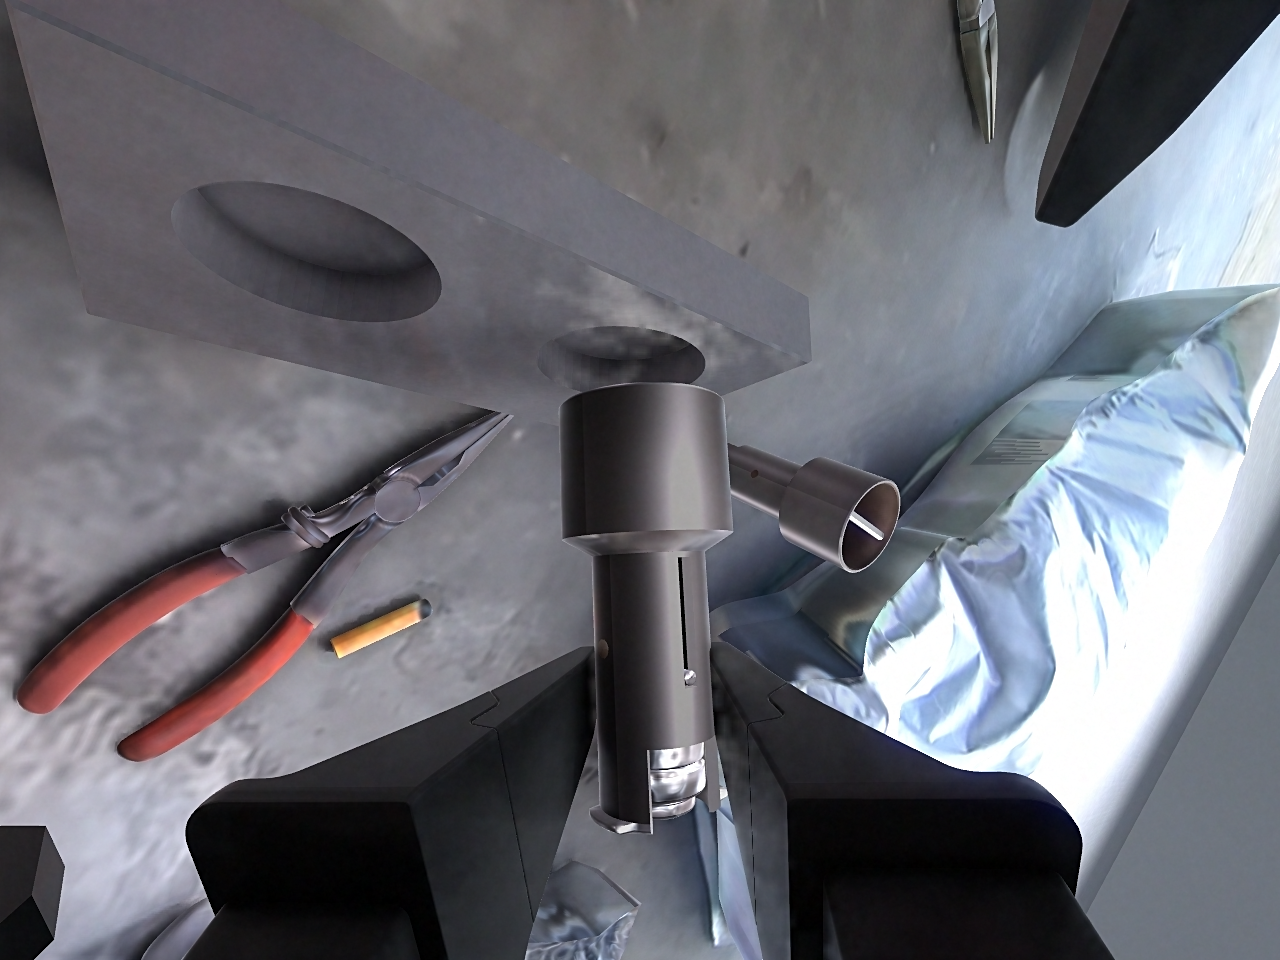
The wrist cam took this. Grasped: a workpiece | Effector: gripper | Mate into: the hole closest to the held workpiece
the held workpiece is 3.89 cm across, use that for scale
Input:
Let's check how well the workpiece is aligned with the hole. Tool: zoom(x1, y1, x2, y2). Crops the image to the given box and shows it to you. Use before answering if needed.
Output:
zoom(220, 150, 960, 890)
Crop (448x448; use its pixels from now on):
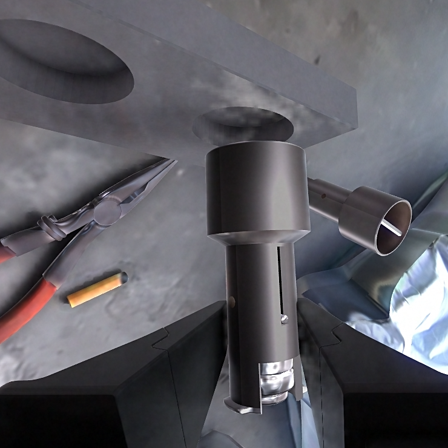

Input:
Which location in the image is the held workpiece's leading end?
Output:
[255, 156]

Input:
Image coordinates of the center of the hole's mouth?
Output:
[242, 131]

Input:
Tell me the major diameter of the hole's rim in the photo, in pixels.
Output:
102 px

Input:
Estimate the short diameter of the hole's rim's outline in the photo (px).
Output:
43 px

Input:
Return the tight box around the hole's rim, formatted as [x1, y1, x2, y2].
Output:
[191, 106, 293, 149]

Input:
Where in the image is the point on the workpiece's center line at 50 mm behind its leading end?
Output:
[261, 286]

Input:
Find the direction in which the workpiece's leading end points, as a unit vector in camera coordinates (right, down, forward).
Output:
[-0.05, -0.99, 0.16]

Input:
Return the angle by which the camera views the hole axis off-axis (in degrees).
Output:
66 degrees

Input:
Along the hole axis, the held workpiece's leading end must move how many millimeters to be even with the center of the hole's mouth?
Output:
10.5 mm

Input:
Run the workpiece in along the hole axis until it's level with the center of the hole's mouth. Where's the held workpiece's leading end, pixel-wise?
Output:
[255, 131]

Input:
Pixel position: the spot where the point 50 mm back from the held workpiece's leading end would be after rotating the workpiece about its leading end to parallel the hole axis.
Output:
[253, 287]

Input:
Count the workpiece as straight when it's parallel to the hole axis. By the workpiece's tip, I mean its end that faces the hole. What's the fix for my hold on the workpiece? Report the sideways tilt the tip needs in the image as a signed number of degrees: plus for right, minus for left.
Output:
4°

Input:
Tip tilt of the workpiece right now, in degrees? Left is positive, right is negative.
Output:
+4°

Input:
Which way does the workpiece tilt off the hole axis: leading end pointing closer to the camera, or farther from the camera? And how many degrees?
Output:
Closer, 4 degrees

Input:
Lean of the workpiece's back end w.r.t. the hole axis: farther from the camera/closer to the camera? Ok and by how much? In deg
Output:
Farther, 4 degrees
